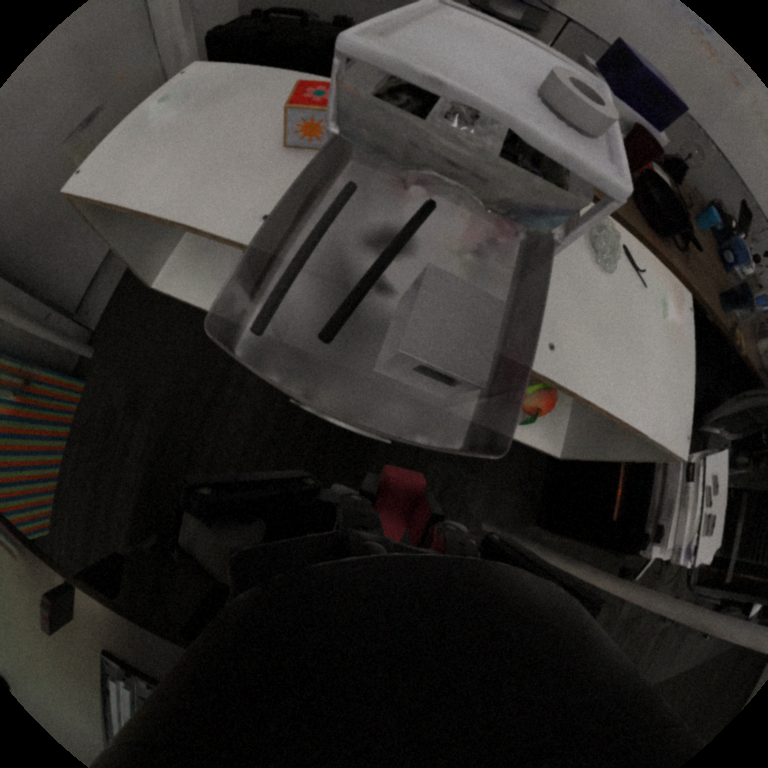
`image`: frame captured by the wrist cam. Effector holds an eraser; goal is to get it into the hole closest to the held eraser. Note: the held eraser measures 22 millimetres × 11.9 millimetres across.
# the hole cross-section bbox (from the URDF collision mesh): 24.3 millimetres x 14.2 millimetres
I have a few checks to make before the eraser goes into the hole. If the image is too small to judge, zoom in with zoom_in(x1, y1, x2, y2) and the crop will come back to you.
zoom_in(280, 300, 590, 610)
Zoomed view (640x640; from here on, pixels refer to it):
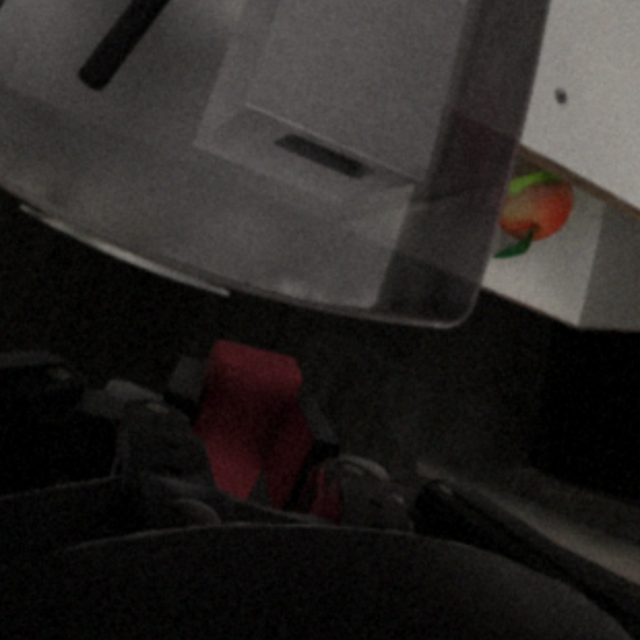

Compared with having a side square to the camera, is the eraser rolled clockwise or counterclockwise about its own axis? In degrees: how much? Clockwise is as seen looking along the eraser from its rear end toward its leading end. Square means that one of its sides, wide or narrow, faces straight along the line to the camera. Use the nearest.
Clockwise, 18 degrees

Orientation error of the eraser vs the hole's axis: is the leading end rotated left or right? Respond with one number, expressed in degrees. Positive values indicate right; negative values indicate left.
3

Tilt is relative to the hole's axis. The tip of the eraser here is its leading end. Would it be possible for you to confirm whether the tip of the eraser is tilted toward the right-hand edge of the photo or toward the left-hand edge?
It is tilted toward the right-hand edge.

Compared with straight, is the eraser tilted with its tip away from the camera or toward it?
It's tilted with its tip toward the camera.

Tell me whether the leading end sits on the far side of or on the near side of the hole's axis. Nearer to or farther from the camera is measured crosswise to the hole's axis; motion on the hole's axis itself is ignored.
Far side

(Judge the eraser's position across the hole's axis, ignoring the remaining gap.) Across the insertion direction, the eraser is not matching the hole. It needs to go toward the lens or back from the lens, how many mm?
Toward the lens, 7.7 mm.

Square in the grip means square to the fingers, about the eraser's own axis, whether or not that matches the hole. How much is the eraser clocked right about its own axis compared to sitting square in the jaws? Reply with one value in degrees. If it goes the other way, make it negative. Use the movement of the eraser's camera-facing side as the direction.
10

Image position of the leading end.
x=260, y=357

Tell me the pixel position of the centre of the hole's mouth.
x=325, y=157

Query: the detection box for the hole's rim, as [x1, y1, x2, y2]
[271, 132, 381, 179]

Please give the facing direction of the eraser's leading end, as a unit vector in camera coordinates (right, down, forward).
[0.32, -0.92, -0.23]

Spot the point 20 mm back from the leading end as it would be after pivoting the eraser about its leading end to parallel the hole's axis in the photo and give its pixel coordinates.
x=233, y=434

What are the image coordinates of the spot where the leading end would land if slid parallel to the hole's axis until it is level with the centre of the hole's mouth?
x=323, y=165
